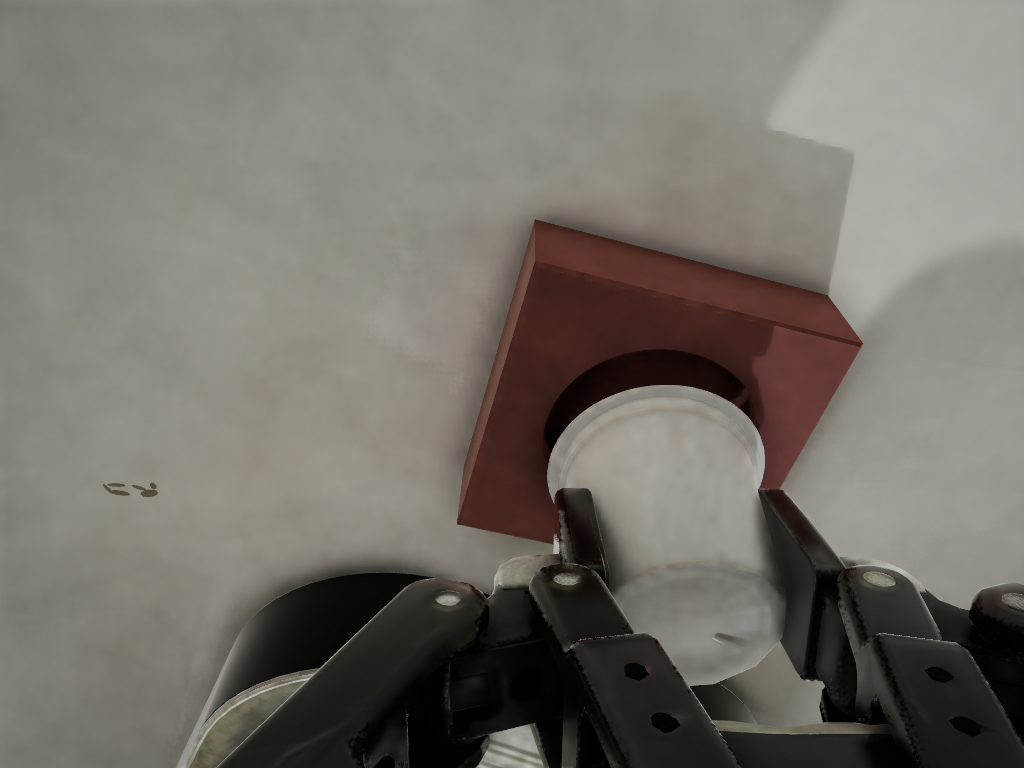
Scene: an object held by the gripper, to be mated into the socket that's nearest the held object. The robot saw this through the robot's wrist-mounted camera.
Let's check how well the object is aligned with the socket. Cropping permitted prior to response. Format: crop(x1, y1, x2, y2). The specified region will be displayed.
crop(460, 280, 860, 680)
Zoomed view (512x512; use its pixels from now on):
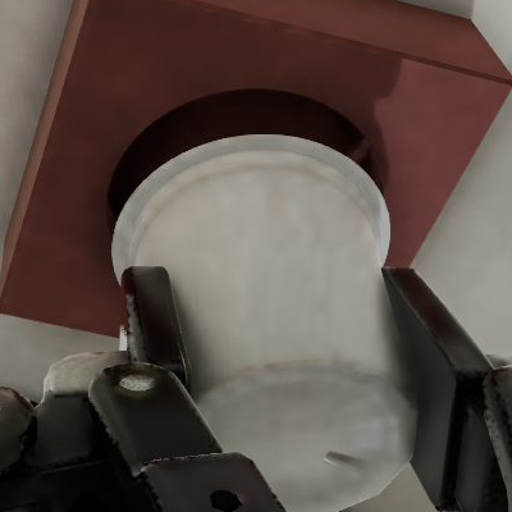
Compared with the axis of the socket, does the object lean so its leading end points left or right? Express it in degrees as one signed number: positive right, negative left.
-0.2
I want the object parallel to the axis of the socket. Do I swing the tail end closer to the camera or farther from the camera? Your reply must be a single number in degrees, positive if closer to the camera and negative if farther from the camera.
1.8
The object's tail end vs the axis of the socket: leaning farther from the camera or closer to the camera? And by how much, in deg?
Farther, 1.8 deg
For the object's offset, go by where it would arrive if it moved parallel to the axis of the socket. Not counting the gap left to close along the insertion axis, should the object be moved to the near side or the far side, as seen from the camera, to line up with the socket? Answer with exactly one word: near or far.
near
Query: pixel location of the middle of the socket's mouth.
[243, 208]
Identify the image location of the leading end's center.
[248, 243]
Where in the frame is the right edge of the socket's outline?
[382, 181]
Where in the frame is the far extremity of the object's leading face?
[269, 339]
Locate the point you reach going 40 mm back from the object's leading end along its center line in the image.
[286, 415]
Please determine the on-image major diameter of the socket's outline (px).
278 px
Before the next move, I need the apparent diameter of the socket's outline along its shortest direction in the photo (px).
220 px
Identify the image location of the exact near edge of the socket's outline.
[219, 92]
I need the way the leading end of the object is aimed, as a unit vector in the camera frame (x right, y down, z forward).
[0.01, -0.56, 0.83]
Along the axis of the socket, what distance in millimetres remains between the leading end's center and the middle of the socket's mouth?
5.6 mm
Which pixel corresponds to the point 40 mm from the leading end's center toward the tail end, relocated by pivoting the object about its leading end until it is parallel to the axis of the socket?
[283, 409]
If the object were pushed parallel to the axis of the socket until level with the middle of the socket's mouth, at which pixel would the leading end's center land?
[244, 225]
